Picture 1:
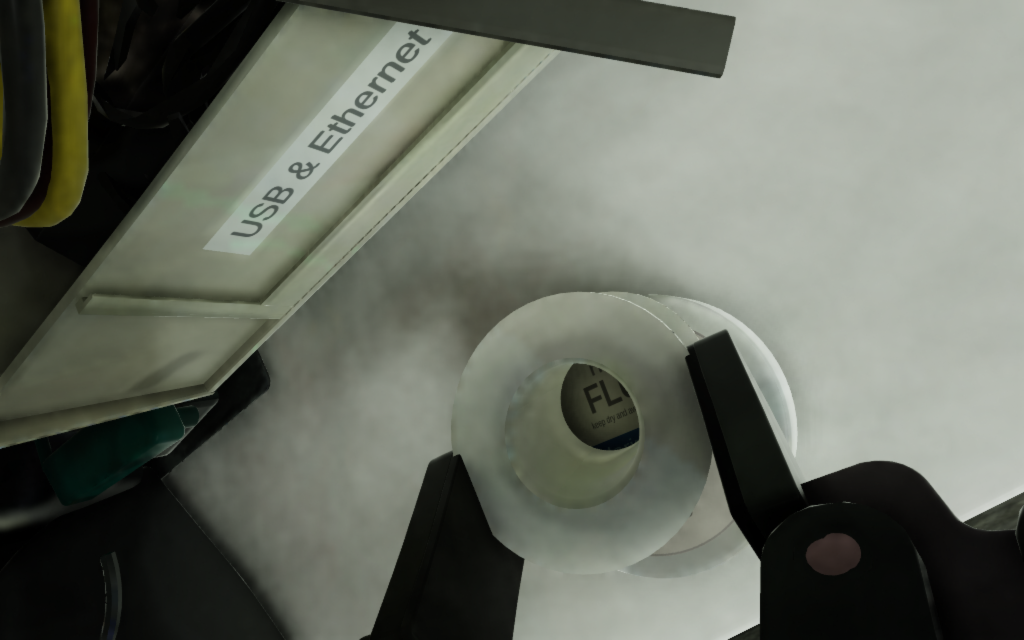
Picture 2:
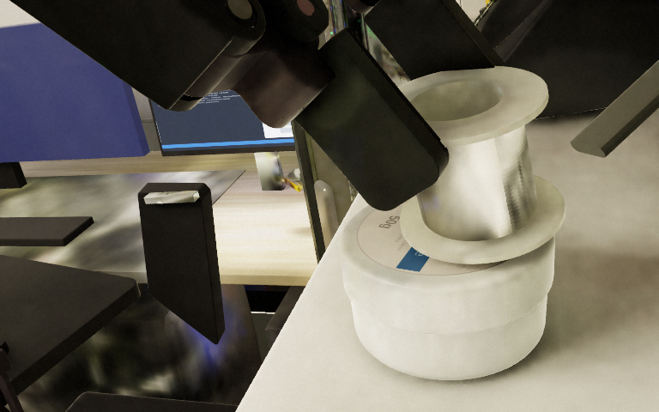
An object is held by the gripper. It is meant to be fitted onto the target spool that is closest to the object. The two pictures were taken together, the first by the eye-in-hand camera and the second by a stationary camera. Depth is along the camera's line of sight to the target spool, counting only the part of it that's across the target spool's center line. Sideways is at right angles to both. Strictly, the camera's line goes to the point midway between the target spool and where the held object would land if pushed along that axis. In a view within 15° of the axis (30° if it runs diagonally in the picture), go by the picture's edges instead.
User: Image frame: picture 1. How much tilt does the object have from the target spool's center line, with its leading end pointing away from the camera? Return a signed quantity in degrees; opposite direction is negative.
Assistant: 6
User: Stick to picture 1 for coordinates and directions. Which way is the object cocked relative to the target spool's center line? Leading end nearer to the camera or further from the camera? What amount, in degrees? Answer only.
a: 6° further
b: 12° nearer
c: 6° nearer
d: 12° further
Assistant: a
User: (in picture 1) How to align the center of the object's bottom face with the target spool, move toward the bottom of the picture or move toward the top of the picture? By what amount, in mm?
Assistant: Down, 9.9 mm
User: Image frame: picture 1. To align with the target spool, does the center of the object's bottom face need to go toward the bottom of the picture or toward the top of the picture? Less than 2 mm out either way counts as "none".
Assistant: Down
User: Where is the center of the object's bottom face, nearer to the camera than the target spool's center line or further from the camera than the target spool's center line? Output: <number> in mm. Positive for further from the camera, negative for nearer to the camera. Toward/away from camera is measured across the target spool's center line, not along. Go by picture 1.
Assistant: 0.9
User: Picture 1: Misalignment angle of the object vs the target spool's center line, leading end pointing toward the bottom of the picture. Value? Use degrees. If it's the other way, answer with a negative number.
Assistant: -4
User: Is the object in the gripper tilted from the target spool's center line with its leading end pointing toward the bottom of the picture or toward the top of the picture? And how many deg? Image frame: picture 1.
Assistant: Up, 4°
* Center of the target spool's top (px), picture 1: x=641, y=436
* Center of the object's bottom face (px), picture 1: x=608, y=398
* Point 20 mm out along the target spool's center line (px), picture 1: x=610, y=457
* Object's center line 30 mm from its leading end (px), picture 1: x=570, y=424
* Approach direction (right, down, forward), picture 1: [0.46, -0.01, 0.89]
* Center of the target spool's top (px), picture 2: x=443, y=226
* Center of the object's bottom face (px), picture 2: x=479, y=213
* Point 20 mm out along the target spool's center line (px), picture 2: x=436, y=158
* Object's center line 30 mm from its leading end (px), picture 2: x=461, y=108
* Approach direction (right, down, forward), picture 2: [0.15, 0.89, 0.42]
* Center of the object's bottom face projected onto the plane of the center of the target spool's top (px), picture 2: x=480, y=227
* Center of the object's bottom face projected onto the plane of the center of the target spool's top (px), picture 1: x=614, y=396
